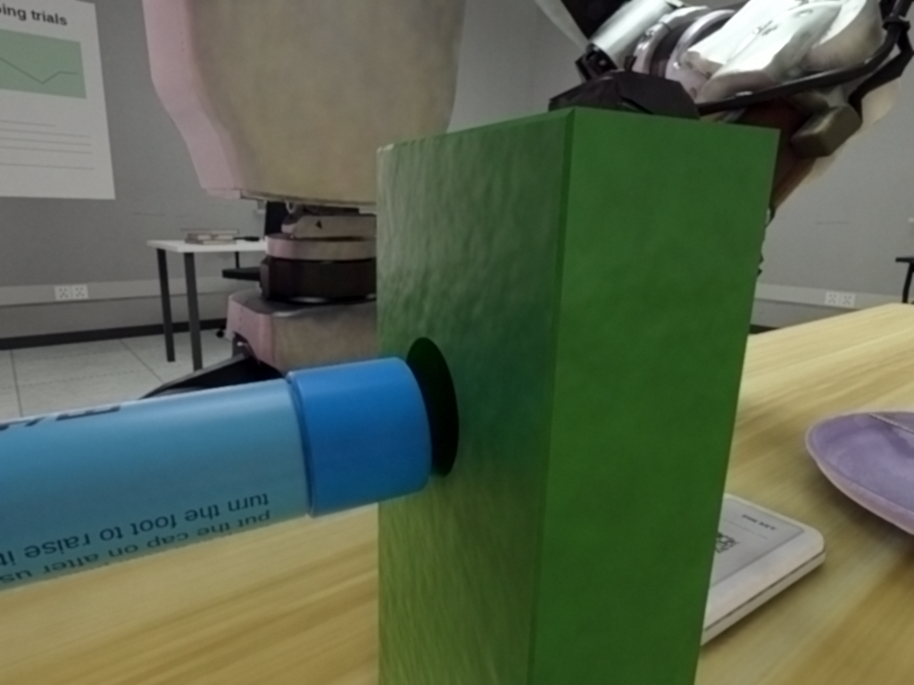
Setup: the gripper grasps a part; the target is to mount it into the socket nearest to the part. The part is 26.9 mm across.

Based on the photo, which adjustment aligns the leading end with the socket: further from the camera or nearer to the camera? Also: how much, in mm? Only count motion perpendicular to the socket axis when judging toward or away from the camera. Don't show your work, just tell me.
0.9 mm nearer
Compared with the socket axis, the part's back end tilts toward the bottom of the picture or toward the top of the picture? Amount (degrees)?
3° down
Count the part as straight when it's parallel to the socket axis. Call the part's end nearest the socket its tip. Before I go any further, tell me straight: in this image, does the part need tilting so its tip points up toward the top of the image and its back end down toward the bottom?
No
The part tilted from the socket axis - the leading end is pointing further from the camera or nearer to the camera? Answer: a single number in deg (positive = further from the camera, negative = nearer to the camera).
-2
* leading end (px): (406, 423)
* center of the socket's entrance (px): (428, 407)
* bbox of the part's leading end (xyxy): [385, 357, 432, 491]
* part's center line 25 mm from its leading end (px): (273, 450)
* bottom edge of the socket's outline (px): (437, 480)
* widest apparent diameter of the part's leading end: 136 px
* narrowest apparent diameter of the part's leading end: 41 px
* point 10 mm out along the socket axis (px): (378, 414)
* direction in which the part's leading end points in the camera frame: [0.91, -0.13, 0.40]
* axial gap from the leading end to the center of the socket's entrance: 4.4 mm
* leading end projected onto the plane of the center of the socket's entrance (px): (428, 420)
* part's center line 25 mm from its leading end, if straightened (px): (272, 442)
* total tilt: 3°
